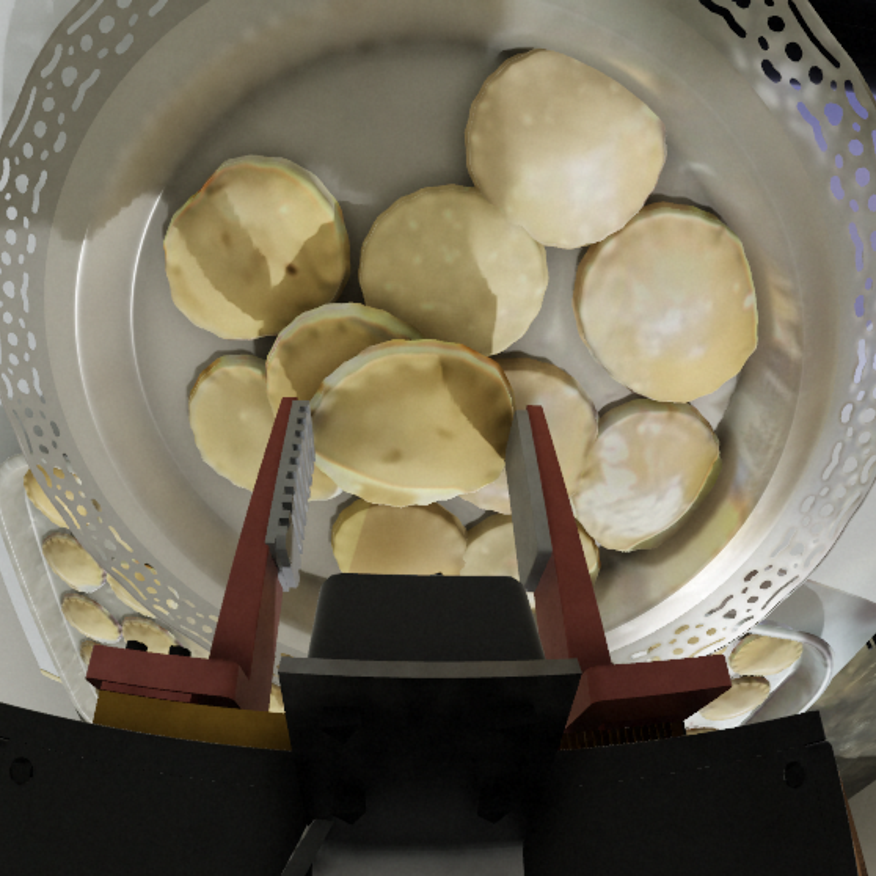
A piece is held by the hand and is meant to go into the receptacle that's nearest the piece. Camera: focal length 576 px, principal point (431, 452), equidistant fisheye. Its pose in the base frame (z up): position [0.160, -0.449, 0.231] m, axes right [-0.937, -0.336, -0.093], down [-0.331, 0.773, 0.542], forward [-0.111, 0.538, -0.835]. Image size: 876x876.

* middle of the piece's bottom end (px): (409, 430)
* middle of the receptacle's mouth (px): (410, 412)
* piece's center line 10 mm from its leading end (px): (409, 451)
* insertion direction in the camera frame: [0.09, -0.54, 0.84]
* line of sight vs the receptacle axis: 30°
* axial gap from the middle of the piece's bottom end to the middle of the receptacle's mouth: 6.7 mm
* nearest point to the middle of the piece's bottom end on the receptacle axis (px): (407, 424)
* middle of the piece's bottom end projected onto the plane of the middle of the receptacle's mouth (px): (412, 417)
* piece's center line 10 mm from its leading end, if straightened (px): (404, 451)
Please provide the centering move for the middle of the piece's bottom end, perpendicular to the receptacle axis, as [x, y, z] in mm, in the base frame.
[0.9, -1.3, 0.0]
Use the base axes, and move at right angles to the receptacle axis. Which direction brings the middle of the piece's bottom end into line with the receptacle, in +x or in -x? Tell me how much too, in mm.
+x, 0.9 mm
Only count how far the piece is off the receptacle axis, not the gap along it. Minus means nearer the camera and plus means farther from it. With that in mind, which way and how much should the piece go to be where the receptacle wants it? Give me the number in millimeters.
-1.4 mm
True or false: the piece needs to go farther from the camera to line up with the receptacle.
False
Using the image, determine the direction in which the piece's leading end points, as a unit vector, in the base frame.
[0.13, 0.02, -0.99]
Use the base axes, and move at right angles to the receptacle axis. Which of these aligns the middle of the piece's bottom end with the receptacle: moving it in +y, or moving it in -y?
-y
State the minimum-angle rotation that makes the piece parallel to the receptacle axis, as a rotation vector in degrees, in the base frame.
[-1, 7, 0]
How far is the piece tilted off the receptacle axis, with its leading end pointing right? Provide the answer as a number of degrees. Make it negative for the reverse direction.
-8
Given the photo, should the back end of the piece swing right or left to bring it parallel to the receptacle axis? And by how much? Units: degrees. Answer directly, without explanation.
left, 8°
